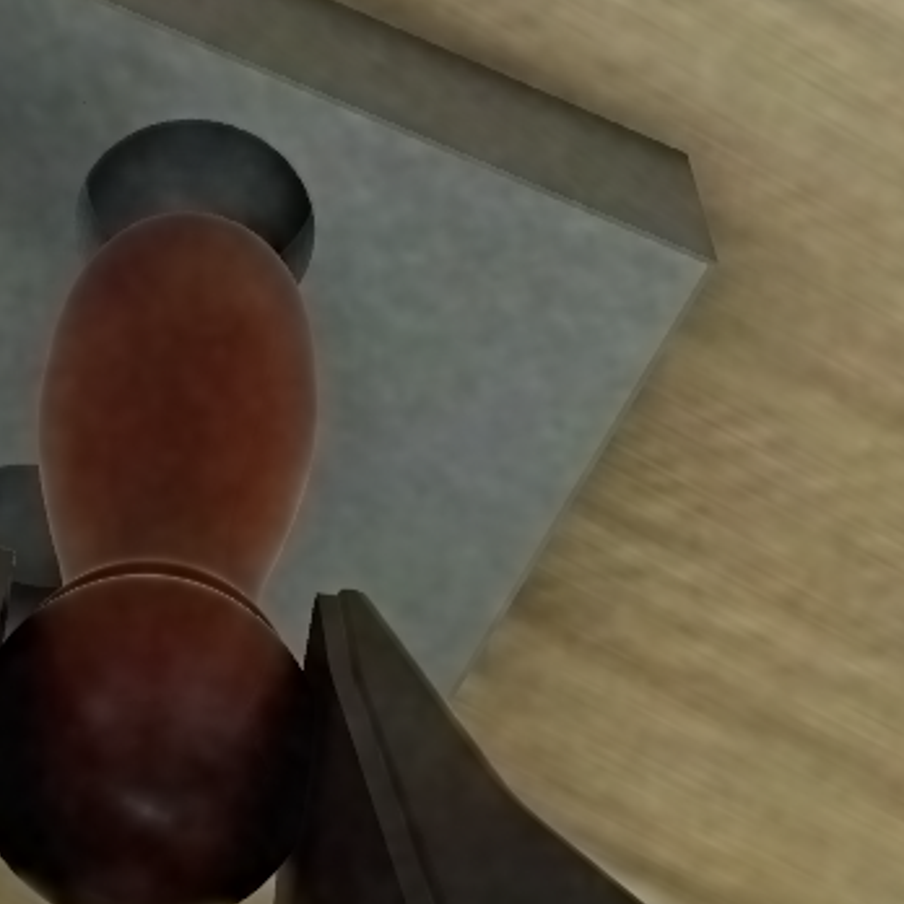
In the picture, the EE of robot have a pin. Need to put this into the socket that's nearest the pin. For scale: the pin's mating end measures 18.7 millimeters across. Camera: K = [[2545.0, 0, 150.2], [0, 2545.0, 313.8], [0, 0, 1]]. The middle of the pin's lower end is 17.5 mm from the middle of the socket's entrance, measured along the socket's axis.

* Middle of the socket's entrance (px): [193, 230]
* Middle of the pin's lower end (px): [187, 313]
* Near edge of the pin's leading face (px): [201, 206]
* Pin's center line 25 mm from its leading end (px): [174, 446]
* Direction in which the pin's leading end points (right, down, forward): [0.05, -0.34, 0.94]
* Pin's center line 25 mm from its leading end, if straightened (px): [165, 490]
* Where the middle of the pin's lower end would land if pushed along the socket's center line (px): [200, 213]
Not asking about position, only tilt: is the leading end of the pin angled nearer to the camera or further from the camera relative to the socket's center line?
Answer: Further
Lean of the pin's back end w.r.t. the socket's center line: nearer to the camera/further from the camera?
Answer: Nearer
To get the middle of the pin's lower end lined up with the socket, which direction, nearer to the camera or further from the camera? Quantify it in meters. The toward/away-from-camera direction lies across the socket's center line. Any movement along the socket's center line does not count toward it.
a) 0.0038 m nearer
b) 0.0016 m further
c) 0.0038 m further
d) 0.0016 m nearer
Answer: b
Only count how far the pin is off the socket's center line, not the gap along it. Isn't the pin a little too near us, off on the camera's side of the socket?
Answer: Yes
